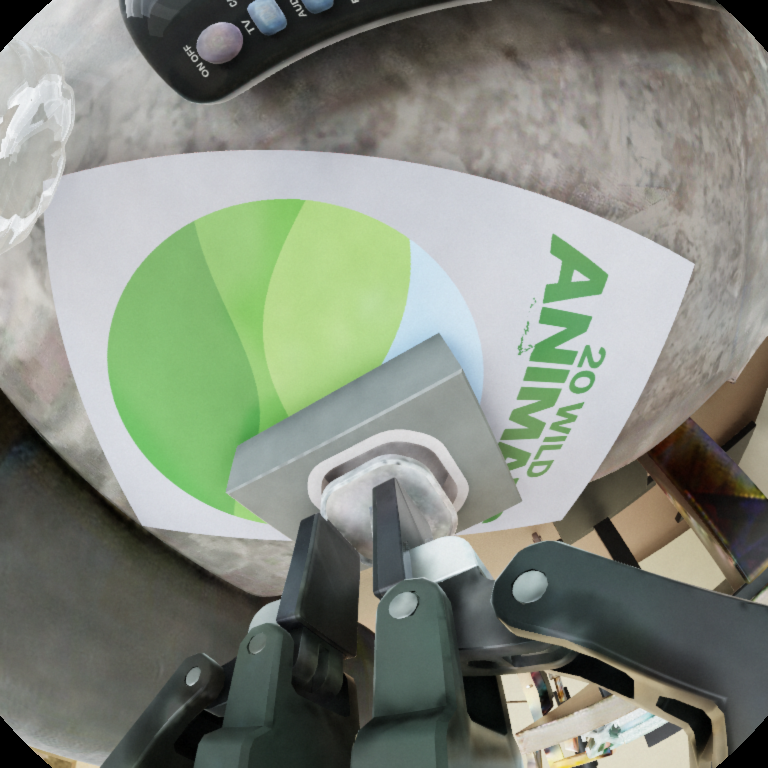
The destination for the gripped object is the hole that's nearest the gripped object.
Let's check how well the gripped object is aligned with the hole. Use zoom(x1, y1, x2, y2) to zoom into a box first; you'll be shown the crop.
zoom(260, 360, 510, 610)
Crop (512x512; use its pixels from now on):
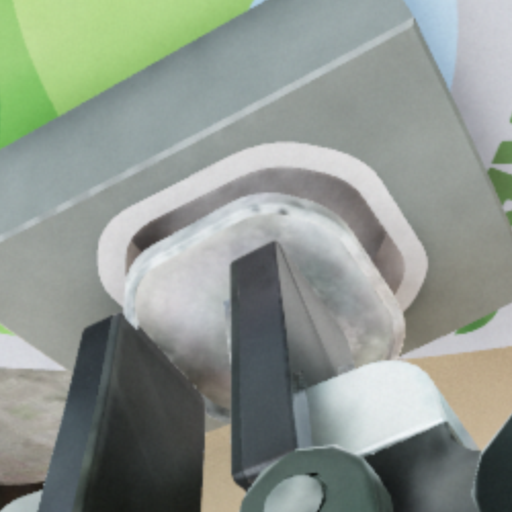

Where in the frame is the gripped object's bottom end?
(267, 316)

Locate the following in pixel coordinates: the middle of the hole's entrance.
(271, 277)

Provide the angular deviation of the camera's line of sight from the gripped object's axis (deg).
41°

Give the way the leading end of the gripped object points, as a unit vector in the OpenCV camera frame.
[-0.09, -0.32, 0.94]

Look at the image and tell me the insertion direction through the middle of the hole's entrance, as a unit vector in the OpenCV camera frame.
[-0.14, -0.54, 0.83]

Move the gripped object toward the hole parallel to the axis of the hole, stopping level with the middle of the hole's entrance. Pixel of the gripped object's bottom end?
(259, 277)

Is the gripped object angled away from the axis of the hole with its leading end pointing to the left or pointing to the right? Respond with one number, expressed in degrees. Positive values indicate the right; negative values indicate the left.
0

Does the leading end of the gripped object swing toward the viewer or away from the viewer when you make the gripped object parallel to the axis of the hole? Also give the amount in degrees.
toward, 14°
